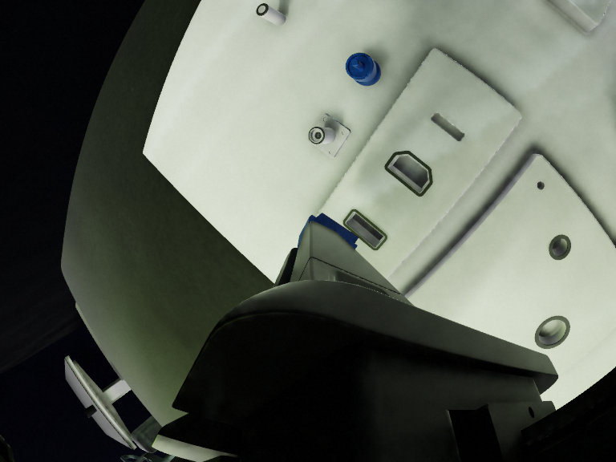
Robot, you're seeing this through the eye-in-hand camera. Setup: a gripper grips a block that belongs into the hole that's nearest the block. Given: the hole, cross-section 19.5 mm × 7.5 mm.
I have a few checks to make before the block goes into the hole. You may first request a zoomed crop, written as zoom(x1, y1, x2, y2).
zoom(290, 160, 410, 280)
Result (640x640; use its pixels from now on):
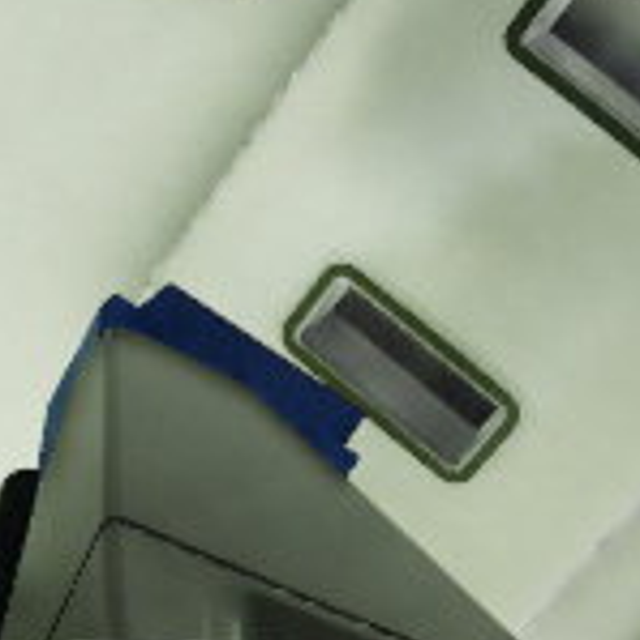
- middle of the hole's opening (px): [398, 374]
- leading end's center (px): [247, 379]
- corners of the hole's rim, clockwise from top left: [341, 279], [503, 412], [454, 469], [296, 337]
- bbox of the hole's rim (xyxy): [296, 279, 503, 469]
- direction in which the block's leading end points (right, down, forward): [0.40, -0.34, 0.85]
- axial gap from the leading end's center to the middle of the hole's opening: 29.1 mm
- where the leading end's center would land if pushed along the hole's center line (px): [355, 289]

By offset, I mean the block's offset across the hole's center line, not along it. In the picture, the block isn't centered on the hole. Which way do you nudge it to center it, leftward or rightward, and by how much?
Rightward, 4.6 mm

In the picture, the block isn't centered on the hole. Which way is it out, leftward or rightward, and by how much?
Leftward, 4.6 mm

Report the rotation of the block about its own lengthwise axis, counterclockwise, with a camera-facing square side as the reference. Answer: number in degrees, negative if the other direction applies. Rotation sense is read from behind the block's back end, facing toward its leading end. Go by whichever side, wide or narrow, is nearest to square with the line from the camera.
+9.6

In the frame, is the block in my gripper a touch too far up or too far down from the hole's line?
up

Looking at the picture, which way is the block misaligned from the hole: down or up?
Up

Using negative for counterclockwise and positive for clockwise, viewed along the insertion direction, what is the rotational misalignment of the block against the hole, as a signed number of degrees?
-4.9°

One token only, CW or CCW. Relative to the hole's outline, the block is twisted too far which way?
CCW

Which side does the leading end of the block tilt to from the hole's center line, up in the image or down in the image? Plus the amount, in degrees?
2.7 deg up
